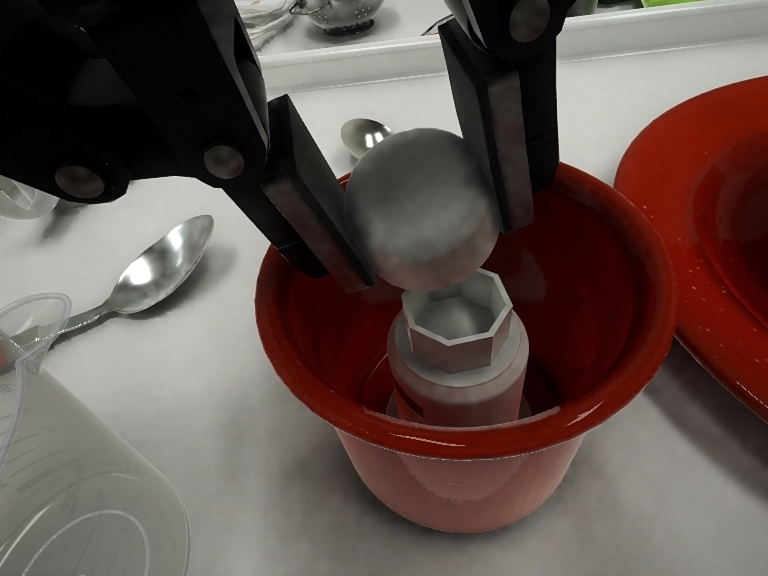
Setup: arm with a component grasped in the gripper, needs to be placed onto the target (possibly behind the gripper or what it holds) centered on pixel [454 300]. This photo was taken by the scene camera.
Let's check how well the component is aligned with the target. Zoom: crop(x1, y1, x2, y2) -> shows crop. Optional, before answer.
crop(230, 50, 580, 400)
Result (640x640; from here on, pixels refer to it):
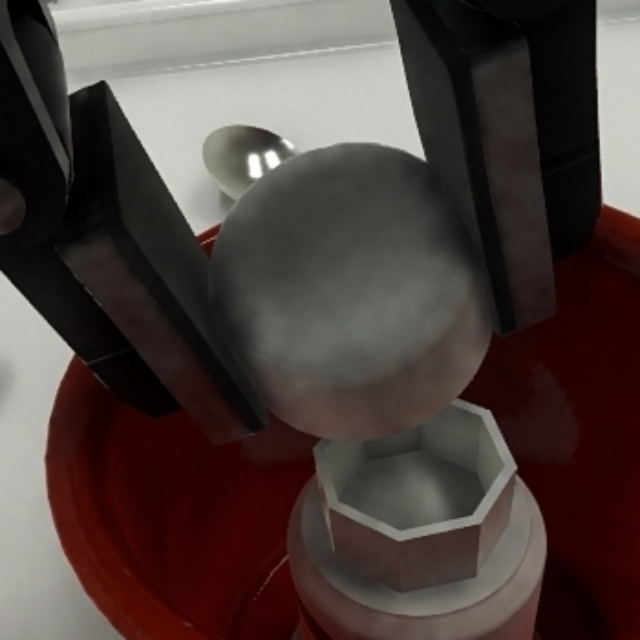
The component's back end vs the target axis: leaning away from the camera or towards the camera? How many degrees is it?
Towards, 23°
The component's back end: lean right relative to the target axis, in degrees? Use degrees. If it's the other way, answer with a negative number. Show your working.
Bottom at (360, 316)
10 mm back along its center line: (343, 277)
If it were straight, that would be at (355, 248)
The difference has a component of 12.5 px left
At about 8.9 px/mm, that's 12.5 / 8.9 = 1.4 mm
Its back end leans asin(1.4 / 10) = 8° that way, so its bottom points right
=> -8
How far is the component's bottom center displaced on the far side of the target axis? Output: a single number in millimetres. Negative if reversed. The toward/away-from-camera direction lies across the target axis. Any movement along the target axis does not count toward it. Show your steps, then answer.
Bottom at (360, 316), target at (410, 457)
Gap along the axis ≈ 17.5 mm
Pushed straight on, it lands at (367, 413)
Its miss has a component of 46.1 px away from the camera
Scale that way ≈ 5.56 px/mm
Offset = 46.1 / 5.56 = 8.3 mm
=> 8.3
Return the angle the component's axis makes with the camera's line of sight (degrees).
28°
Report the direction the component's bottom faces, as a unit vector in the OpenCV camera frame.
[0.27, 0.30, 0.91]
